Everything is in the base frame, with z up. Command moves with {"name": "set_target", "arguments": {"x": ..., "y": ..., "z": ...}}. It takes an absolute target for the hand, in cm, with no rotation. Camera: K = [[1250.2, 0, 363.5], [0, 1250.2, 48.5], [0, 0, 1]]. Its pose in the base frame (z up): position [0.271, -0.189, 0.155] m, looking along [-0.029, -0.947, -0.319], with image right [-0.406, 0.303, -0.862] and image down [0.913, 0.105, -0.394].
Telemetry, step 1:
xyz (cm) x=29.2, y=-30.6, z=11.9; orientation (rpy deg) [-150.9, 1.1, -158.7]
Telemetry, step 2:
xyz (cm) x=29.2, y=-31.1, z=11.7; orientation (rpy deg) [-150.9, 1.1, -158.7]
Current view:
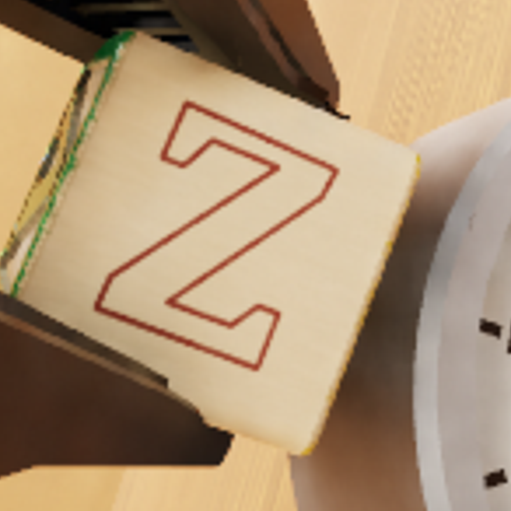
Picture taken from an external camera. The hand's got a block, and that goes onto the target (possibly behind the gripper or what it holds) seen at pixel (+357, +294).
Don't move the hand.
{"name": "set_target", "arguments": {"x": 29.2, "y": -31.1, "z": 11.7}}
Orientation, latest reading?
[-150.9, 1.1, -158.7]
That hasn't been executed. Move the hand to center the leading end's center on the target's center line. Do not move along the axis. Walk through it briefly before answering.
Now at x=29.2, y=-31.1, z=11.7
Move by x=0.0, y=-0.1, z=0.0
x: 29.2 + 0.0 = 29.2
y: -31.1 - 0.1 = -31.2
z: 11.7 + 0.0 = 11.7
Final answer: {"name": "set_target", "arguments": {"x": 29.2, "y": -31.2, "z": 11.7}}
